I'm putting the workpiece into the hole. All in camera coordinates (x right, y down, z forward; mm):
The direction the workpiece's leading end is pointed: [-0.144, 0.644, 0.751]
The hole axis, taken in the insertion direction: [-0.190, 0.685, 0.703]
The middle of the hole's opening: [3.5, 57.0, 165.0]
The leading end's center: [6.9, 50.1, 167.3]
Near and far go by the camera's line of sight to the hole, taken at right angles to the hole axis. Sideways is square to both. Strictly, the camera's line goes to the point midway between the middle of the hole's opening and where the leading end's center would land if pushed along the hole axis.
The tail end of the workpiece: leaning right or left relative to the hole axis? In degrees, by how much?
left, 1°
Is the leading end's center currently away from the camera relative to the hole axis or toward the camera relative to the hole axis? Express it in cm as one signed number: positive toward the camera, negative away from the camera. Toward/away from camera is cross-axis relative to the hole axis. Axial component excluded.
-0.71
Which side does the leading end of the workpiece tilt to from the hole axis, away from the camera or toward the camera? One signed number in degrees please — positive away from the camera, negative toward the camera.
4
